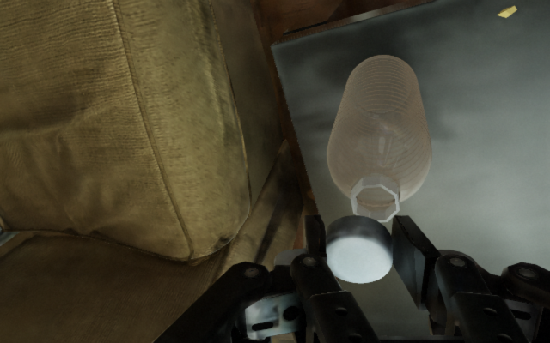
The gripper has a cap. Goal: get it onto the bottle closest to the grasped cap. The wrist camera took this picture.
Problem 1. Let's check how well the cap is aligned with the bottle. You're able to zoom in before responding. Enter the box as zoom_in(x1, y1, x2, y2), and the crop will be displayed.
zoom_in(290, 160, 410, 280)
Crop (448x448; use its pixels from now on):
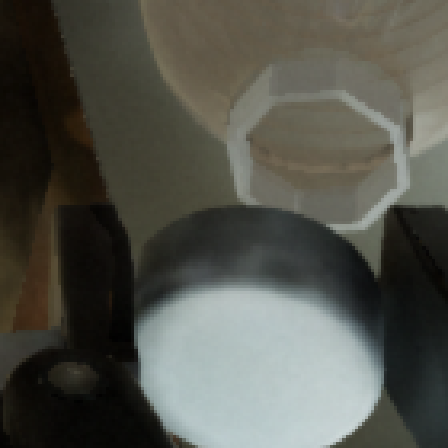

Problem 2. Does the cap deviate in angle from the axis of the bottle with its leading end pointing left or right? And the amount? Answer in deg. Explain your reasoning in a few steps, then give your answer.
Leading end at (252, 297)
10 mm back along its center line: (247, 358)
If it were straight, that would be at (247, 353)
The difference has a component of 0.7 px right
At about 8.89 px/mm, that's 0.7 / 8.89 = 0.1 mm
Its tail end leans asin(0.1 / 10) = 1° that way, so its leading end points left
So: Left, 1°

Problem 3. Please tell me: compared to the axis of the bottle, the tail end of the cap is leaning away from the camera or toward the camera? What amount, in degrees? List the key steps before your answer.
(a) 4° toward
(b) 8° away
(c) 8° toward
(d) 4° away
Leading end at (252, 297)
10 mm back along its center line: (247, 358)
If it were straight, that would be at (247, 353)
The difference has a component of 4.9 px away from the camera
At about 6.58 px/mm, that's 4.9 / 6.58 = 0.7 mm
Its tail end leans asin(0.7 / 10) = 4° that way, so its leading end points toward the camera
So: d

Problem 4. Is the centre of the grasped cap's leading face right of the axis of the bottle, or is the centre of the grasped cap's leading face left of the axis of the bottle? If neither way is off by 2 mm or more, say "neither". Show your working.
Leading end at (252, 297), bottle at (317, 164)
Gap along the axis ≈ 26.7 mm
Pushed straight on, it lands at (263, 172)
Its miss has a component of 53.1 px left
Scale that way ≈ 7.56 px/mm
Offset = 53.1 / 7.56 = 7.0 mm
So: Left

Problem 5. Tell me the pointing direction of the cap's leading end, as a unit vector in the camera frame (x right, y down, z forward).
[0.23, -0.55, 0.80]

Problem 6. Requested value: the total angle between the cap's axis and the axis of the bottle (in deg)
4°
